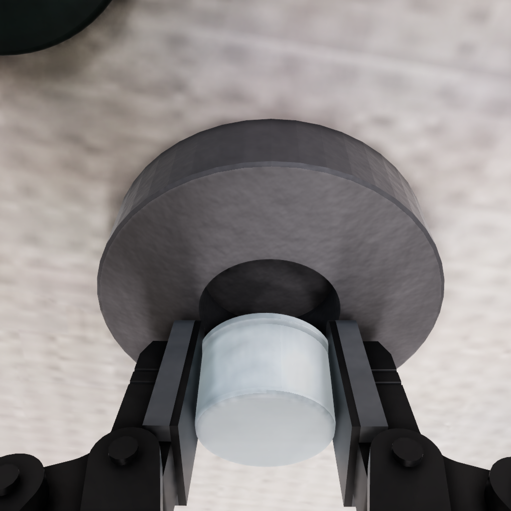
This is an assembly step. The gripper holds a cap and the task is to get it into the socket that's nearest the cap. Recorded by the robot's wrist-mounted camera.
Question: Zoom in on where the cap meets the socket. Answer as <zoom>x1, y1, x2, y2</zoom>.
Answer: <zoom>130, 160, 440, 470</zoom>
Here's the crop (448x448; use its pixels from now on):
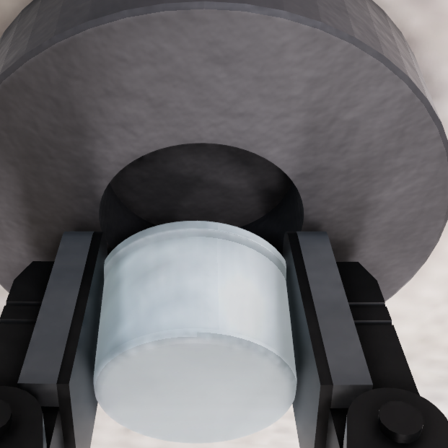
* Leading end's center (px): x=195, y=285
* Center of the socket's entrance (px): x=201, y=220
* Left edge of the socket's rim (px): x=99, y=220
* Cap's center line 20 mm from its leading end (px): x=194, y=387
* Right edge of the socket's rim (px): x=303, y=220
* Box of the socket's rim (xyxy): [98, 143, 303, 285]
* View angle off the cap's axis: 52.0 deg
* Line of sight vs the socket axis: 46.7 deg
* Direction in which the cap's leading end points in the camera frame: [0.02, -0.65, 0.76]
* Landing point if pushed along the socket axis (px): x=195, y=266
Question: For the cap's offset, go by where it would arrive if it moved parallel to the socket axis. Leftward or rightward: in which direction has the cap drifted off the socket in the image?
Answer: Leftward
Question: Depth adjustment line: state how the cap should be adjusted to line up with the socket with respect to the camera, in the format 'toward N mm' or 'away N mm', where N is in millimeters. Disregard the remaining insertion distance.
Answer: toward 12 mm
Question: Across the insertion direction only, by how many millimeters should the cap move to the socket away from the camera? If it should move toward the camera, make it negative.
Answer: -12 mm
